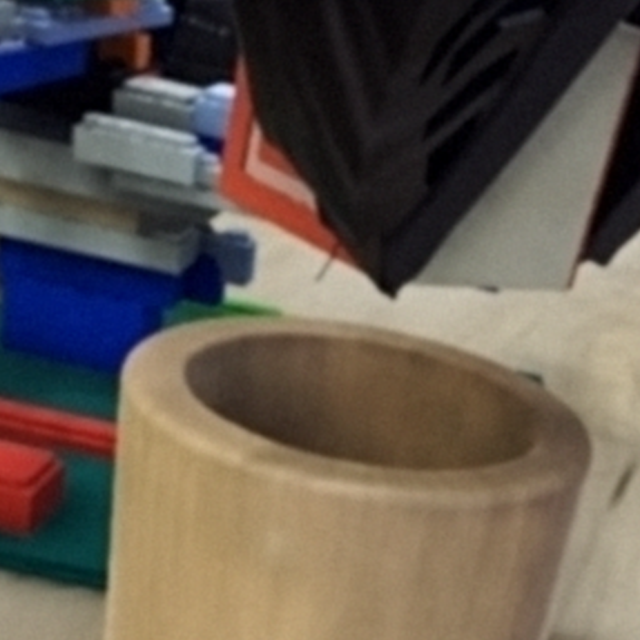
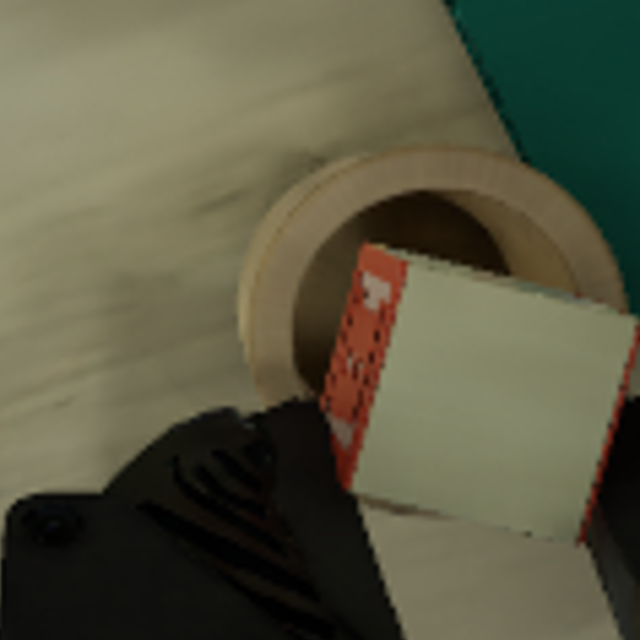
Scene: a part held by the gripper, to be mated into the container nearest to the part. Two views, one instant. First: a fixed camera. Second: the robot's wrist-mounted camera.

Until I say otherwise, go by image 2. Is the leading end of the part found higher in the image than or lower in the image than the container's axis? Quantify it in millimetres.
Lower, 2.7 mm

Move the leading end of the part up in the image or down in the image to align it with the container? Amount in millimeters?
Up, 2.7 mm

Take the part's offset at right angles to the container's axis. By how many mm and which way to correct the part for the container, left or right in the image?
2.8 mm right

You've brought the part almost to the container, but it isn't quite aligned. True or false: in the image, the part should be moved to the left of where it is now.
False

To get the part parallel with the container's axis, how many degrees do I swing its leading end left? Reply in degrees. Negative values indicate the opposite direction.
-4

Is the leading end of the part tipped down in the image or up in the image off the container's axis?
Up

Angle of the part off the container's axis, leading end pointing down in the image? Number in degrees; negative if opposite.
-3

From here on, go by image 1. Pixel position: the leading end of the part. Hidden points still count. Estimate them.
(398,244)

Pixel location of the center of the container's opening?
(367,392)

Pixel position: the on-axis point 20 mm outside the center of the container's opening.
(393,232)

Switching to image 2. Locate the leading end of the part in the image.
(440,366)

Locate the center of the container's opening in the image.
(437,333)

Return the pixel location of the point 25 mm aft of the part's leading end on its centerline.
(486,400)

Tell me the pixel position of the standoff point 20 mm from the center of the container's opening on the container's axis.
(461,347)

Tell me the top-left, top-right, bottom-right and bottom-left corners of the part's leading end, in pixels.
(363,241), (570,292), (516,488), (311,439)

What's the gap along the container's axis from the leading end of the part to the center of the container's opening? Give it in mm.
19.6 mm

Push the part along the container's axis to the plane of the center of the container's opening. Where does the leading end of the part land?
(419,350)

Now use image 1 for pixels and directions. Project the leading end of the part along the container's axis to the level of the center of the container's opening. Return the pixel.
(372,404)
